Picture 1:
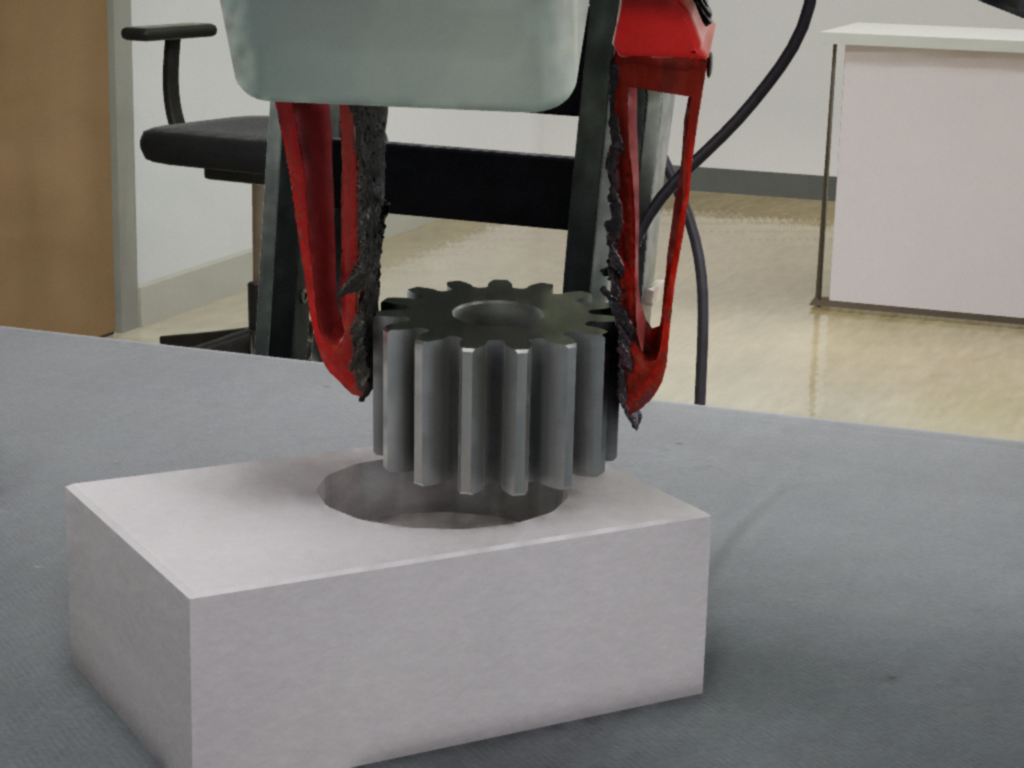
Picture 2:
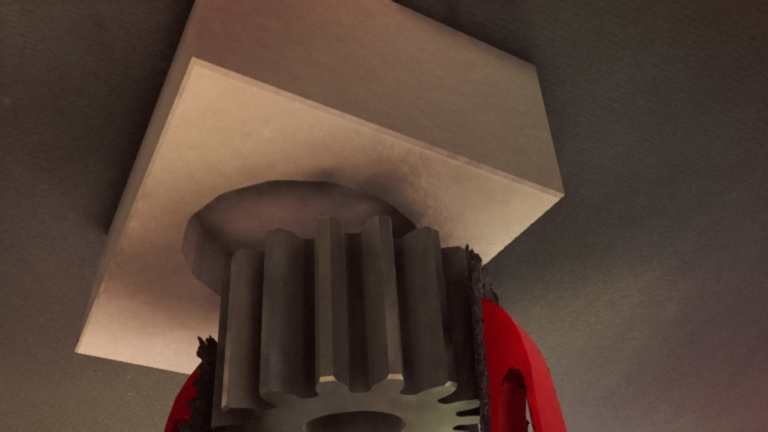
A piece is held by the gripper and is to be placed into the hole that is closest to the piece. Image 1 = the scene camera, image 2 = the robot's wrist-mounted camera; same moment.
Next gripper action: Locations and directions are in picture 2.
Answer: Swing the piece's rear end 3° left and 4° closer to the camera, pivoting on its leading end. Shift the piece 8.0 mm left and 4.6 mm farther from the camera. Then guide it straight in.
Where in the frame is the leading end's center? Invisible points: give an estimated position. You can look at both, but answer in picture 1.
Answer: [495, 451]
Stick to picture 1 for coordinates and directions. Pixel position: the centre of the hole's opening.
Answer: [442, 489]
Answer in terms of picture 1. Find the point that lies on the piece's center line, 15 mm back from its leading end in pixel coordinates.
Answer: [496, 369]
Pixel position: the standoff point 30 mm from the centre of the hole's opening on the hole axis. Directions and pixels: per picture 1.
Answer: [445, 323]
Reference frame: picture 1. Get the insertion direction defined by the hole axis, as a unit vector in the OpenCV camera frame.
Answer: [-0.02, 0.97, 0.24]
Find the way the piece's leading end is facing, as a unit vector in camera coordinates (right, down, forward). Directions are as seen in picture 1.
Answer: [-0.02, 0.95, 0.32]
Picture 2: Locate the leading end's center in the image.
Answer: [349, 281]
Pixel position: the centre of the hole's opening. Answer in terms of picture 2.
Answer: [304, 258]
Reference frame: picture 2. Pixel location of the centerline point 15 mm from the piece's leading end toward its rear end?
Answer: [352, 364]
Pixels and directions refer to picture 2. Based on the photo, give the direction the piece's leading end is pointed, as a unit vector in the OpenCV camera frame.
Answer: [-0.06, -0.83, 0.55]
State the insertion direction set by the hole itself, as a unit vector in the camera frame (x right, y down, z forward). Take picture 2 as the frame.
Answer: [-0.02, -0.79, 0.61]
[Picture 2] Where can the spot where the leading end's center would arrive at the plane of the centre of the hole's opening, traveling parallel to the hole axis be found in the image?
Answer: [349, 245]
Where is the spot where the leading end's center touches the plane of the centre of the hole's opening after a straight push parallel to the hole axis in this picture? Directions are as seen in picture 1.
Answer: [494, 493]
